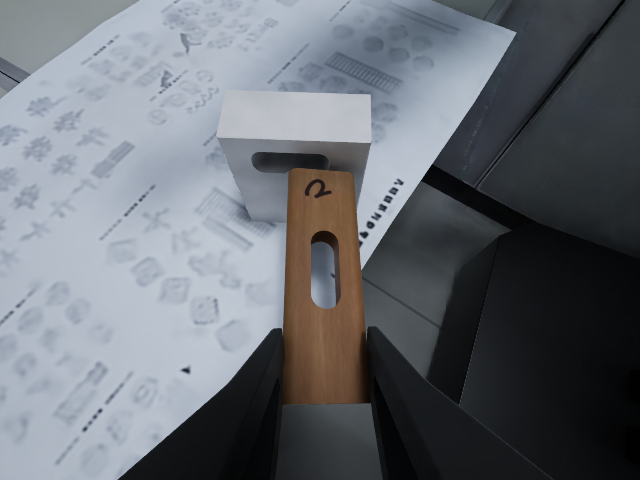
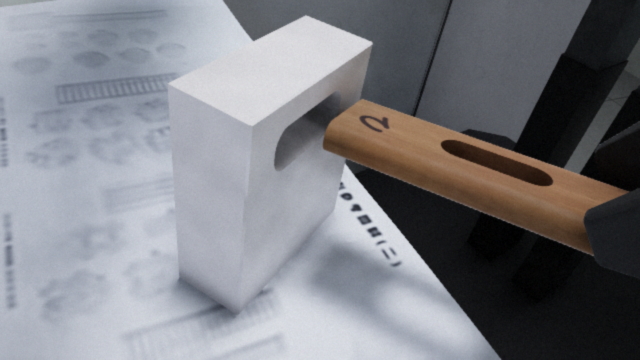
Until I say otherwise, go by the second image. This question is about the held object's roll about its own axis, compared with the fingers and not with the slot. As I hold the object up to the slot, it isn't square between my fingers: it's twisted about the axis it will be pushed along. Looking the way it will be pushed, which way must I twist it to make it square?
Counterclockwise

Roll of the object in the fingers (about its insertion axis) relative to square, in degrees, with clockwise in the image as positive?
9°

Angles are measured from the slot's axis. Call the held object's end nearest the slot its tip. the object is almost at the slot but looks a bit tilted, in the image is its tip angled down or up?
its tip is angled down.

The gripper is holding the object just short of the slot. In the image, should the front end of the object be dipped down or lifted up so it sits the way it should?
up

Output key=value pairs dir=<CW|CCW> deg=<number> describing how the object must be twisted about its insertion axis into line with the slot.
dir=CCW deg=8

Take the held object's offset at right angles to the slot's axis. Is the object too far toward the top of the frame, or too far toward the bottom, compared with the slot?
Too far toward the top

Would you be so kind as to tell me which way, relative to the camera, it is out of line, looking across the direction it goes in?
Away from the camera
